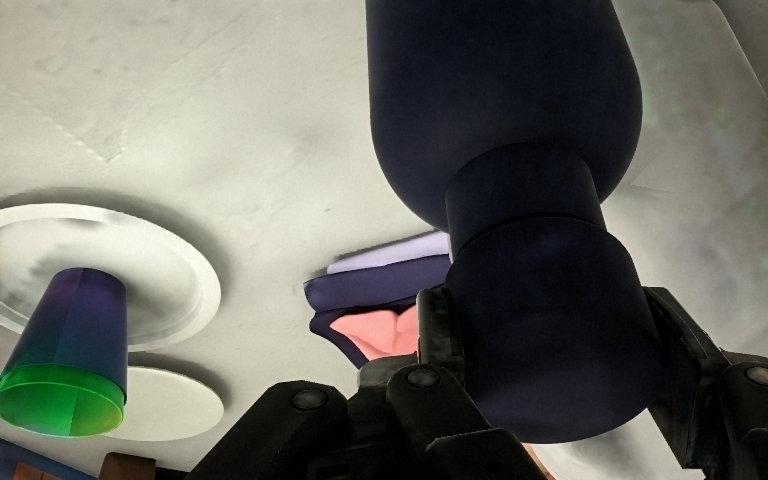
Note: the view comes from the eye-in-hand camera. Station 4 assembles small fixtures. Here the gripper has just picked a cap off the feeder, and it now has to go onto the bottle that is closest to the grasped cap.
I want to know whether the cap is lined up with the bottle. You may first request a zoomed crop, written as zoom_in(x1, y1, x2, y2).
zoom_in(380, 100, 720, 440)
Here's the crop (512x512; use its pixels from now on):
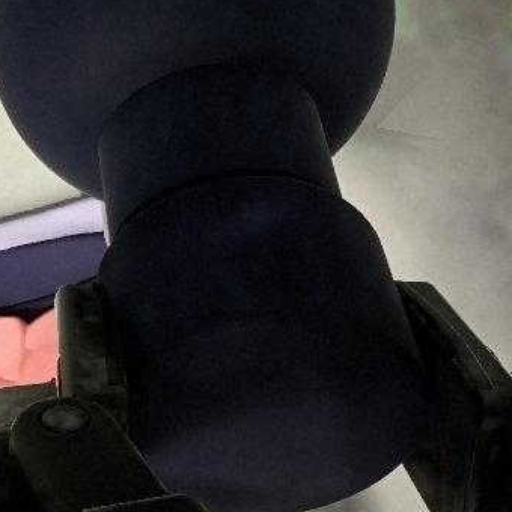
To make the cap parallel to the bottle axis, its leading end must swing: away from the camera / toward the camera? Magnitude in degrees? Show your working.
If it were straight, the cap would be seen about 57° from end-on
It's seen about 47° from end-on
Its back end leans 57 - 47 = 10° toward the camera, so its leading end points away from the camera
Answer: toward, 10 deg
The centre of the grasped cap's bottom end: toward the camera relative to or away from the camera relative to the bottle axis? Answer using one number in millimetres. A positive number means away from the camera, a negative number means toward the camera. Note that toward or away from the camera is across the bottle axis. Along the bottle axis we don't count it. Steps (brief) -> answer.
Leading end at (236, 281), bottle at (228, 244)
Gap along the axis ≈ 8.4 mm
Pushed straight on, it lands at (227, 236)
Its miss has a component of 8.5 px toward the camera
Scale that way ≈ 3.75 px/mm
Offset = 8.5 / 3.75 = 2.3 mm
Answer: -2.3
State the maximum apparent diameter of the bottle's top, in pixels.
240 px
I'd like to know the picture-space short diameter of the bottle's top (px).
136 px
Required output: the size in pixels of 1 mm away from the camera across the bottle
3.7
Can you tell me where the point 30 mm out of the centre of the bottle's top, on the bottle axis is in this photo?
(262, 418)
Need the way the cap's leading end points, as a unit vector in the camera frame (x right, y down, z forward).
[0.00, -0.67, 0.74]
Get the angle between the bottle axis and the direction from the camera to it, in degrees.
55 deg
